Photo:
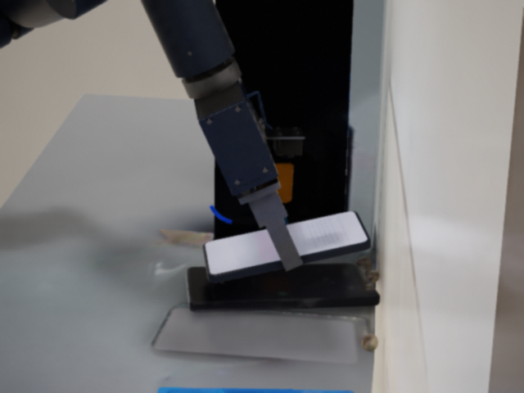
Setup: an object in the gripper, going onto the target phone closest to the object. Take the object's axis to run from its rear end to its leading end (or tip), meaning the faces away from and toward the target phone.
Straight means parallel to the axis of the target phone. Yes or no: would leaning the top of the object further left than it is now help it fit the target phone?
no

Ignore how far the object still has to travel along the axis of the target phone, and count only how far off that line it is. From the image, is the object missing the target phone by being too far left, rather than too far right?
No

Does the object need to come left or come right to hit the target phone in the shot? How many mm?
Left, 4.1 mm

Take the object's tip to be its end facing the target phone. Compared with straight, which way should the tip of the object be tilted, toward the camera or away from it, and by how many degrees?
Toward the camera, 2°
